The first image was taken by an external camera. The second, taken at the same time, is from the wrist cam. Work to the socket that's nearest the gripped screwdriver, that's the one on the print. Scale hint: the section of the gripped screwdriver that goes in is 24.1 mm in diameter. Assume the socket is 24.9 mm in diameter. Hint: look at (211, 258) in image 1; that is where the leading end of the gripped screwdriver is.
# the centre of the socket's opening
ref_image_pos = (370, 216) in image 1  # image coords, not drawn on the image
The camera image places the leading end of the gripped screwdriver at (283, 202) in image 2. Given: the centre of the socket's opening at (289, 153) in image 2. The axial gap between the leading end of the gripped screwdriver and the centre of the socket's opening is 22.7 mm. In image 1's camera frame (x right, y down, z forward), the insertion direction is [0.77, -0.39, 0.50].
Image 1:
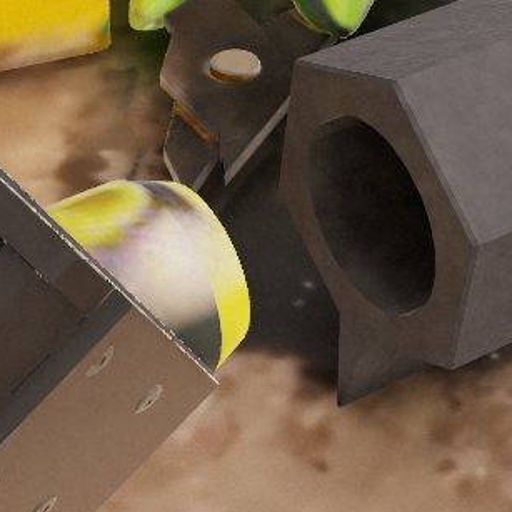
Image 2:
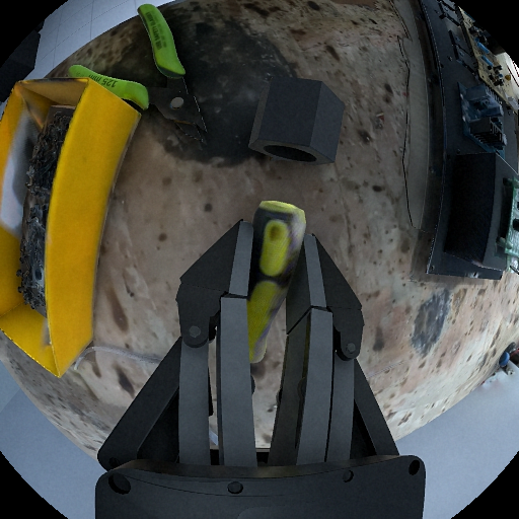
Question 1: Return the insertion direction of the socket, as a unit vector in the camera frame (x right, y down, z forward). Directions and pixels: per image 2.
[0.20, -0.94, -0.27]
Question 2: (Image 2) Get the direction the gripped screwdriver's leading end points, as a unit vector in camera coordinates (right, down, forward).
[0.20, -0.94, -0.29]
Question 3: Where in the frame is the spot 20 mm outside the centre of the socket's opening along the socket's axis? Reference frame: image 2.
(280, 195)
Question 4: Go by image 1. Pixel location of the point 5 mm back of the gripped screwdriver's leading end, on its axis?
(173, 275)
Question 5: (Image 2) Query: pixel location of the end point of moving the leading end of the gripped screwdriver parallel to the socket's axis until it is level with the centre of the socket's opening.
(294, 152)
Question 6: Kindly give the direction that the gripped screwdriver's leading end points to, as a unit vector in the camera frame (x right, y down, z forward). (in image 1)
[0.77, -0.41, 0.49]
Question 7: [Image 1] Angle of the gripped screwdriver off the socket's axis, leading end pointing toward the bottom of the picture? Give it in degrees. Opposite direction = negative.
-1.2
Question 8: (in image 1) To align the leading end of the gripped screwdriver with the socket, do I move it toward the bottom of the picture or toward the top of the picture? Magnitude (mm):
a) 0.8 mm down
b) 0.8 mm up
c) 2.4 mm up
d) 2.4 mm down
d
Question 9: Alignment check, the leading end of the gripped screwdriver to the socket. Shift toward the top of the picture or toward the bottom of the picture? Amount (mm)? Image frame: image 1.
2.4 mm down
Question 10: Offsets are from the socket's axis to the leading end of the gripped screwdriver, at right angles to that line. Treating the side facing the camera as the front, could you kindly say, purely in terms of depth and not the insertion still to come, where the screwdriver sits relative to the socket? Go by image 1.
In front of it
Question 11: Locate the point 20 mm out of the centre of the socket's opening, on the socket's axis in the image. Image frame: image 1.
(227, 275)
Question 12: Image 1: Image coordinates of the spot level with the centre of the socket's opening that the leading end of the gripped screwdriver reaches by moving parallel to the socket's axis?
(376, 191)
